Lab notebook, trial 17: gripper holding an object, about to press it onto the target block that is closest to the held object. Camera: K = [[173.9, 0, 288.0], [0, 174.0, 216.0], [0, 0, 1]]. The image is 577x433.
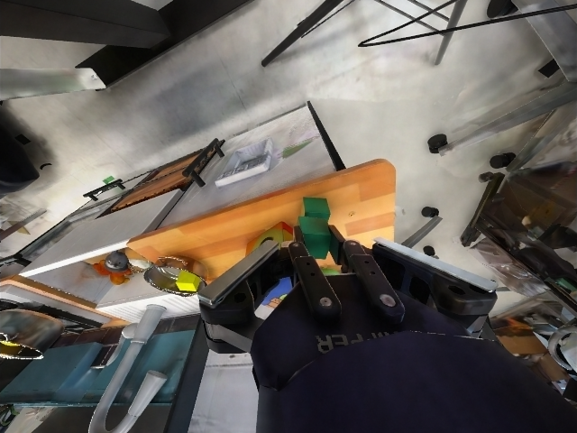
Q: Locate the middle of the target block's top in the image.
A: (315, 222)
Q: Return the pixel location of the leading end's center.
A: (309, 228)
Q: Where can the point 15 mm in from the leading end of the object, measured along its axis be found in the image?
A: (311, 237)
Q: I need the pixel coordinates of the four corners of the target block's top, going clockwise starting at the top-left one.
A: (304, 212), (331, 213), (325, 231), (301, 230)
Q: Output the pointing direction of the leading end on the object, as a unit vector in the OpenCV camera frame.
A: [-0.08, -0.52, 0.85]
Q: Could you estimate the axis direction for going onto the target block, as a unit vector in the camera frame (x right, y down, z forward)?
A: [0.00, -0.67, 0.74]
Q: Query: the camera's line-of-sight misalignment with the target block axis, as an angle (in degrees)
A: 45
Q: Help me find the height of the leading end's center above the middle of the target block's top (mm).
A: 19
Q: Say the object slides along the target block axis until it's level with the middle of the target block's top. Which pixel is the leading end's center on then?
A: (307, 216)
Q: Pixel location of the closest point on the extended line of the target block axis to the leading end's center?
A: (317, 234)
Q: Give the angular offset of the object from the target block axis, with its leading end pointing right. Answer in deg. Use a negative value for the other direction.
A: -6
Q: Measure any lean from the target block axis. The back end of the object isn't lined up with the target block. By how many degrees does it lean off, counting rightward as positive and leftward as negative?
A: +6°
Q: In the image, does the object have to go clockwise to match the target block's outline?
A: No.
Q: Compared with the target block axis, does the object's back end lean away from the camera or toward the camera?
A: toward
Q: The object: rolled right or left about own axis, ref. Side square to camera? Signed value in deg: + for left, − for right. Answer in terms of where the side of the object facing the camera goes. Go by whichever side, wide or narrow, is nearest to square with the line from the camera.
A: -27
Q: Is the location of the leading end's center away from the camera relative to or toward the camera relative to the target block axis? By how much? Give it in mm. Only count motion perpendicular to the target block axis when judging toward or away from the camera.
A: 10 mm toward
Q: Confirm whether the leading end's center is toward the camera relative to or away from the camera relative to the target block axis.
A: toward
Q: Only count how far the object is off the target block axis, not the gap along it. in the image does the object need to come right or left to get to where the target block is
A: right
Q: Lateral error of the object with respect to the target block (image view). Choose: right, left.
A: Left
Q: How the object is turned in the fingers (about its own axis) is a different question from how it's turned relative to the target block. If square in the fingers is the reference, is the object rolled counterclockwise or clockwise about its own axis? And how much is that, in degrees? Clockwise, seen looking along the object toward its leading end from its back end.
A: 10 deg clockwise
